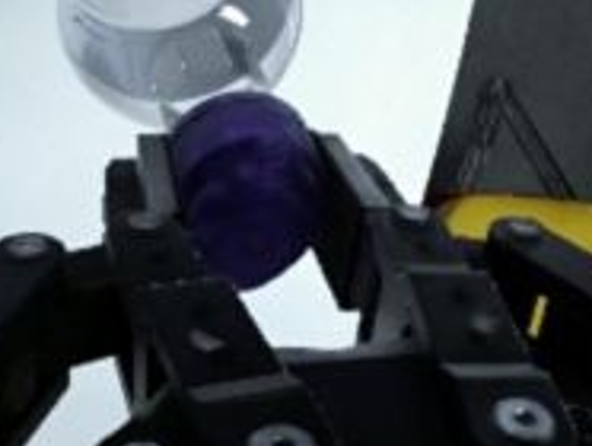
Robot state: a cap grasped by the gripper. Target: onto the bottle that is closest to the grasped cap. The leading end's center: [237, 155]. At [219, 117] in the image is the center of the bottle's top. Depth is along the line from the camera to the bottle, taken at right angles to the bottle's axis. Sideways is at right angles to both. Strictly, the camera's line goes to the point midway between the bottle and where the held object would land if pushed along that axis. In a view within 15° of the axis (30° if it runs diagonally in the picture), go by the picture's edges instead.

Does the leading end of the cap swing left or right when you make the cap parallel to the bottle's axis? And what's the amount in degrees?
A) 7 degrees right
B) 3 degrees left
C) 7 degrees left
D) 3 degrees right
B
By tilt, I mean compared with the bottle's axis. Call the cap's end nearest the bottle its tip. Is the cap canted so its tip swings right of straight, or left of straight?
Right
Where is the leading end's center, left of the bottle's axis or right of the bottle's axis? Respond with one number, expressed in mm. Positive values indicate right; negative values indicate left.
1
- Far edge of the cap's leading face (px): [256, 210]
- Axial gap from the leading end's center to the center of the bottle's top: 15 mm
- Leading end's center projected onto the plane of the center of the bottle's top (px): [223, 116]
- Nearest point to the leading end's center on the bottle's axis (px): [233, 156]
